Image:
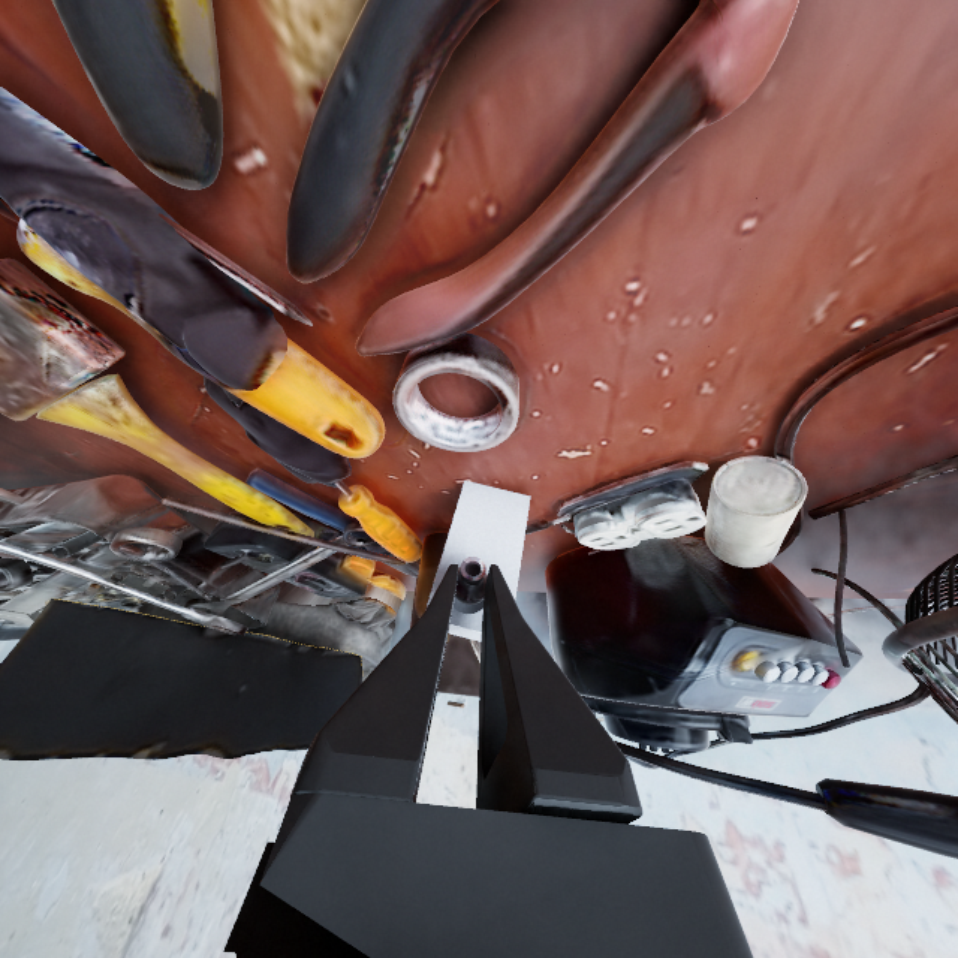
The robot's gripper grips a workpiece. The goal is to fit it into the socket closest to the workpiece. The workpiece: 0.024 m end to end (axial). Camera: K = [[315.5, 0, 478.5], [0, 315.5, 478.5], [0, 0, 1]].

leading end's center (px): (469, 587)
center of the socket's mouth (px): (467, 593)
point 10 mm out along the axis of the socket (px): (469, 587)
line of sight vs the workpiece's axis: 17 degrees
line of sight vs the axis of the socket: 14 degrees
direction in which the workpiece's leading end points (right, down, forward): [-0.10, 0.58, 0.81]

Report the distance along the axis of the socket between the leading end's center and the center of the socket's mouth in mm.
Hard to tell when looking along the axis: probably 0 to 11 mm. A look from the side would settle it.
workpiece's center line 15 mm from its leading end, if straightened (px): (472, 578)
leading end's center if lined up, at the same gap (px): (468, 591)
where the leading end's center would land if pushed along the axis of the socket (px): (469, 589)
